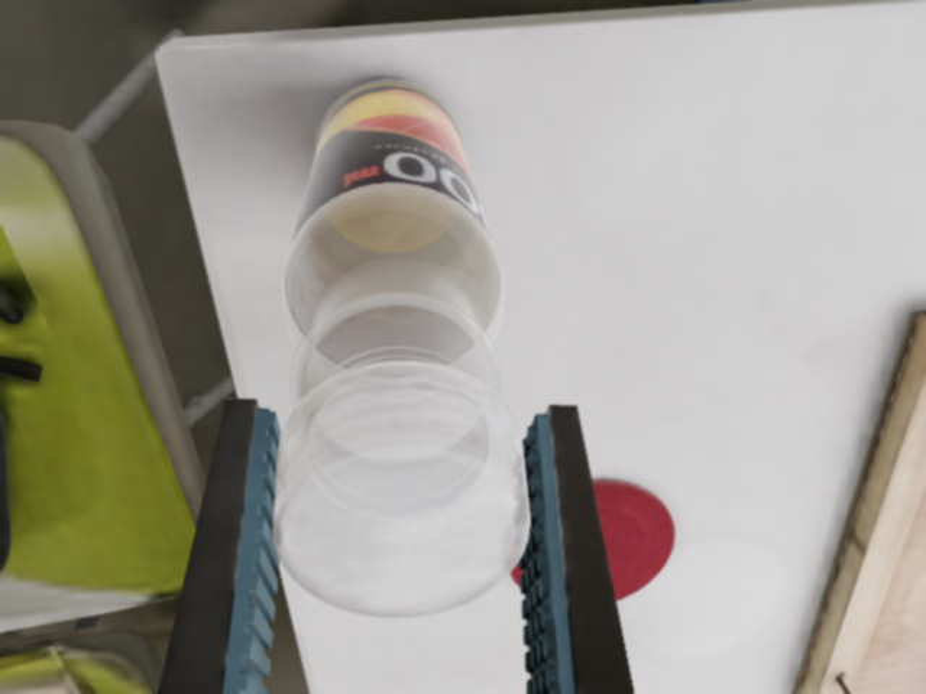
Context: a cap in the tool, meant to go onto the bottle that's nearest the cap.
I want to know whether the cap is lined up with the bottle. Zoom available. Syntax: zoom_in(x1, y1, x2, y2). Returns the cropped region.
zoom_in(260, 300, 580, 620)
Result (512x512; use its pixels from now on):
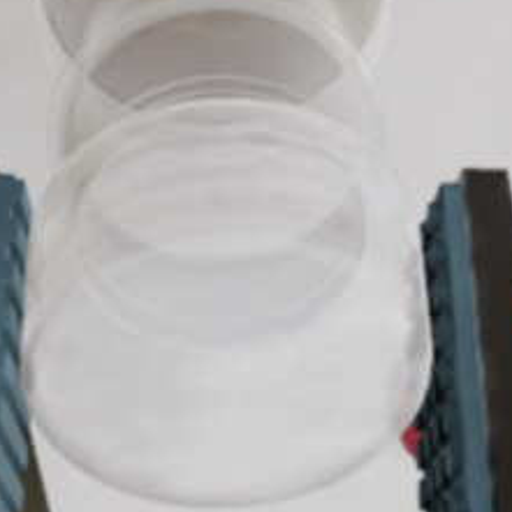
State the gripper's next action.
Swing the cap's back end 5.1° toward the viewer, pivoting on its leading end. Shift the cap 0.6 mm toward the viewer. Then slide it straight on.
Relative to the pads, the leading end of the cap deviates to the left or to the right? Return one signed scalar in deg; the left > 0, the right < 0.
1.1
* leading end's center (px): (225, 245)
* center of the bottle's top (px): (221, 220)
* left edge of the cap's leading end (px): (29, 252)
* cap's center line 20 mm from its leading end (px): (230, 388)
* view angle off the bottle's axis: 36.8°
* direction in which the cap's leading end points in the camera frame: [-0.09, -0.58, 0.81]
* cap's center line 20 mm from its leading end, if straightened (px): (228, 374)
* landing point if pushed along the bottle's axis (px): (225, 225)
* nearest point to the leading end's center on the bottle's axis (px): (222, 241)
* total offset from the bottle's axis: 0.7 mm
